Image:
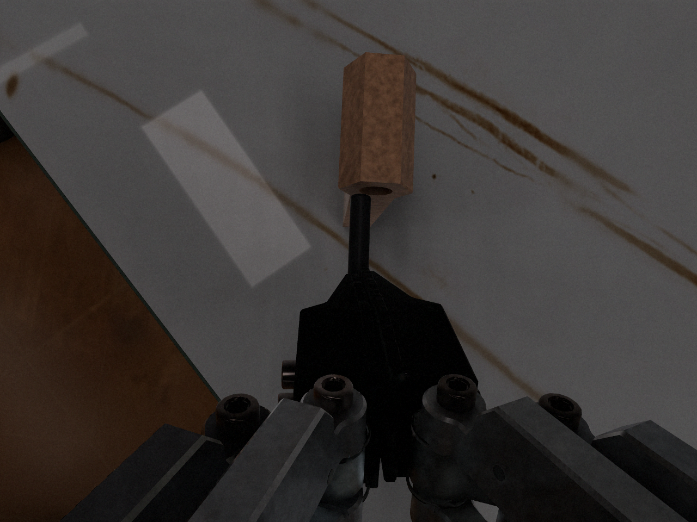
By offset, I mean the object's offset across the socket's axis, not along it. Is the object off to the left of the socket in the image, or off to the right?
It's off to the left.
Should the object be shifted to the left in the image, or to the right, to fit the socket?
It should be shifted to the right.
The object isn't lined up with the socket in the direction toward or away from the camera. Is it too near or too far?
Too near
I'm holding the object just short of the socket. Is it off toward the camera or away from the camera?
It's off toward the camera.
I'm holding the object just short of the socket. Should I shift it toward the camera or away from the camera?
I should shift it away from the camera.
